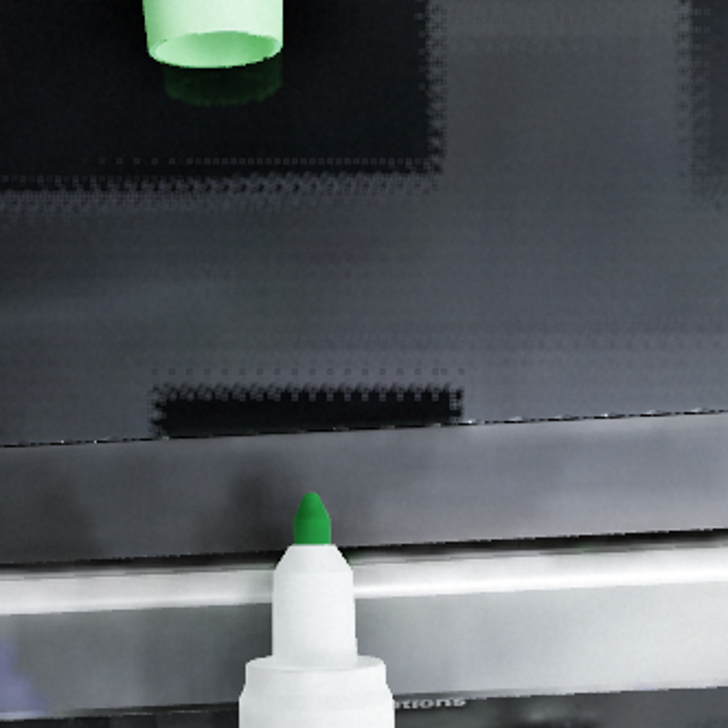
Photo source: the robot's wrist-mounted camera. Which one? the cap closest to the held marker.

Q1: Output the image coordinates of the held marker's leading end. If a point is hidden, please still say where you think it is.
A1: (310, 493)
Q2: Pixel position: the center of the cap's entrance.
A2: (215, 50)
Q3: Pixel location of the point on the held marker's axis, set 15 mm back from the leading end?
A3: (314, 625)
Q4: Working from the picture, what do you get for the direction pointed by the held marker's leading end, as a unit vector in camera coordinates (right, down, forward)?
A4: [-0.02, -0.98, 0.20]
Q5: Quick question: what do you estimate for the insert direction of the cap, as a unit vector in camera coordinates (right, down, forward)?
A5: [-0.06, -1.00, 0.02]
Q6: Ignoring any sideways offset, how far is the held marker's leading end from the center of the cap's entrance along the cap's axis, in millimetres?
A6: 52.7 mm
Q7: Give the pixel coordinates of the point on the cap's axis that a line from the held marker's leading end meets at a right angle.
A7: (241, 499)
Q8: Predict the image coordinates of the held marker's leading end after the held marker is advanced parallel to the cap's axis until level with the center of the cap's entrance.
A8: (284, 49)
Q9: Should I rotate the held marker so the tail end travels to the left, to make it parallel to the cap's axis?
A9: no
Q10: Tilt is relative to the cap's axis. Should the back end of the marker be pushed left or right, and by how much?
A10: Right, 2.4°
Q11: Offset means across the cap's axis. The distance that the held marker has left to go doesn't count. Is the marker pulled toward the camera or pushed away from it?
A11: pushed
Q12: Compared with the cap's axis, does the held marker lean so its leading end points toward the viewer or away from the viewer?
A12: away
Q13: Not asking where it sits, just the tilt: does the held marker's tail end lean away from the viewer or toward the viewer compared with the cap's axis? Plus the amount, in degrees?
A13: toward, 10.5°
